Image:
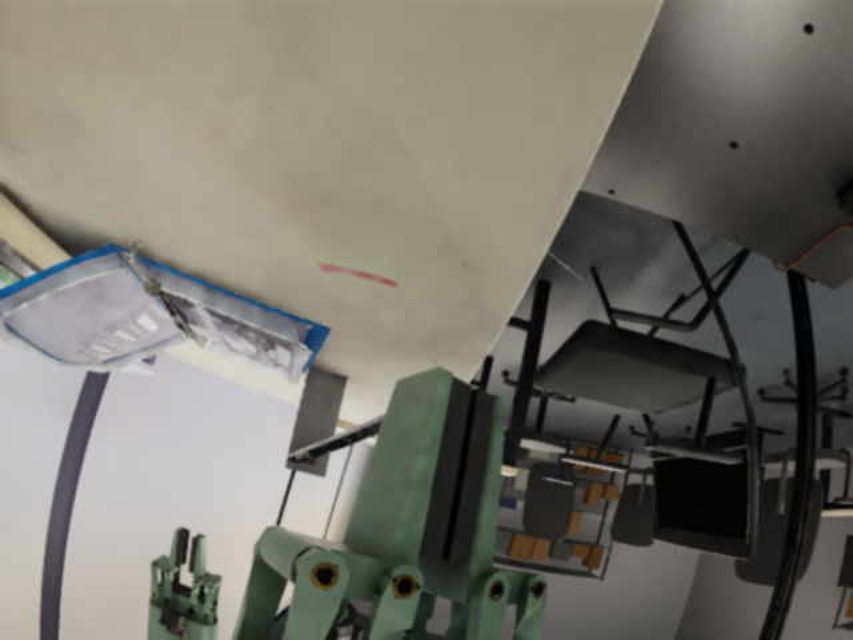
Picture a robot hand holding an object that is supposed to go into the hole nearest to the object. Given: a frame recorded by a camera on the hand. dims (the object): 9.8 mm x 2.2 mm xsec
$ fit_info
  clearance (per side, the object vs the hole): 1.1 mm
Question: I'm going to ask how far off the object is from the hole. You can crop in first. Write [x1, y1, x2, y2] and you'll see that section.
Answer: [220, 410, 360, 550]
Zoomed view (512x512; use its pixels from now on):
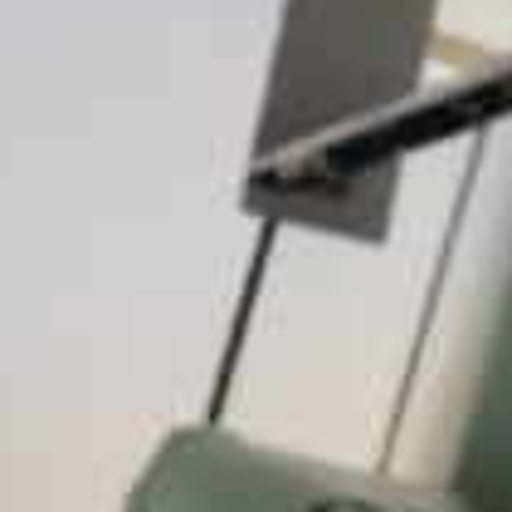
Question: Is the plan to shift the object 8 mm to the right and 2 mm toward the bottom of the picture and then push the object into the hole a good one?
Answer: No. Tilt the object's tail end 21 degrees to the left and 14 degrees toward the bottom of the picture, pivoting on its leading end. Then make that move, and push it straight in.
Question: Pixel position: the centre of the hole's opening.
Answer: (314, 183)
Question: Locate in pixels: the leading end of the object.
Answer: (265, 181)
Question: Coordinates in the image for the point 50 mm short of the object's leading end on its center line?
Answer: (421, 120)
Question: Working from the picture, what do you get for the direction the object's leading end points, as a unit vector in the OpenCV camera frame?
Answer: [-0.65, 0.43, 0.63]
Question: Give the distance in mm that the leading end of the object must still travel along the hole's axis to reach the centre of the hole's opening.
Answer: Hard to tell from nearly end-on: roughly 4 to 30 mm. A look from the side would settle it.
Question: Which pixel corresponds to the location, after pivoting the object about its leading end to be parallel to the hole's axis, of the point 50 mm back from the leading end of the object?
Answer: (269, 222)
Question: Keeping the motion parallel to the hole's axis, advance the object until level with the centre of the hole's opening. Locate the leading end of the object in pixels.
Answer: (263, 170)
